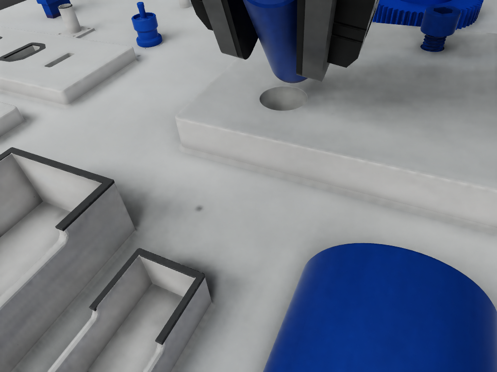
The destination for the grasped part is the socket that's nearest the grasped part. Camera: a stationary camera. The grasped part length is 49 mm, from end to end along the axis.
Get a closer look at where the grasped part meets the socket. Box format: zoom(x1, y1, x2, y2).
zoom(190, 0, 390, 200)
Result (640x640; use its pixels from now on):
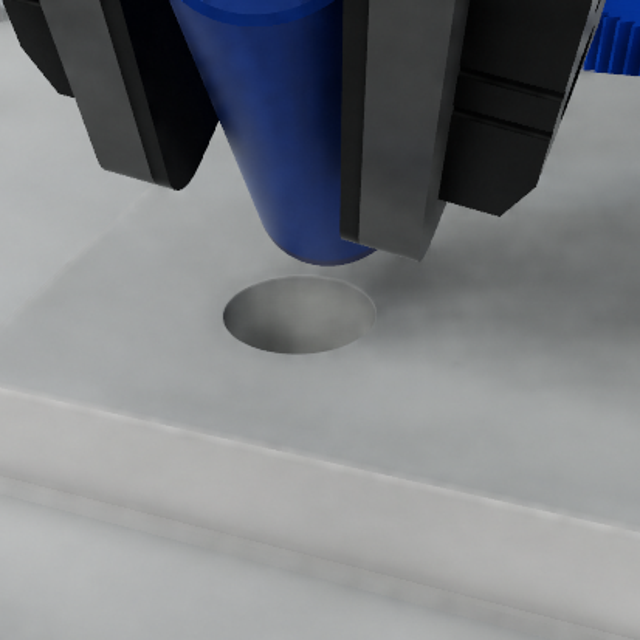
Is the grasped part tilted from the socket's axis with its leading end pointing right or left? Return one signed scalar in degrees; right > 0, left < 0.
6
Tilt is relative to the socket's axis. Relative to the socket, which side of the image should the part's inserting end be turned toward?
Left
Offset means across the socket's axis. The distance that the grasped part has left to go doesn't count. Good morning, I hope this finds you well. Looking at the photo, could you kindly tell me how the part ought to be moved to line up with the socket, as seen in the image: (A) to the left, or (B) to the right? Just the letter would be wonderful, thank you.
A
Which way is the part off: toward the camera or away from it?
Away from the camera, 2.0 mm.
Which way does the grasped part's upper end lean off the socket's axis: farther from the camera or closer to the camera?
Closer
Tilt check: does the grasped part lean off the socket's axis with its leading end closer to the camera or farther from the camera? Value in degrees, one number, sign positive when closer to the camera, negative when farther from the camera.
-44
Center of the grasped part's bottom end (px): (333, 191)
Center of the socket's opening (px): (299, 312)
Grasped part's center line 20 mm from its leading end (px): (314, 104)
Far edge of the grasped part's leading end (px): (326, 115)
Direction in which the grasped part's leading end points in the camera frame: [0.21, 0.03, 0.98]
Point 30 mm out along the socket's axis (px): (300, 25)
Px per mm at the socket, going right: 9.0
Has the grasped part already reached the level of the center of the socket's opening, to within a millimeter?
No
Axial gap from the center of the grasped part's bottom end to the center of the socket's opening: 13.0 mm
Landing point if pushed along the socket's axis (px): (330, 302)
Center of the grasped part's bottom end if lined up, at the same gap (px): (299, 200)
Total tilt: 45°
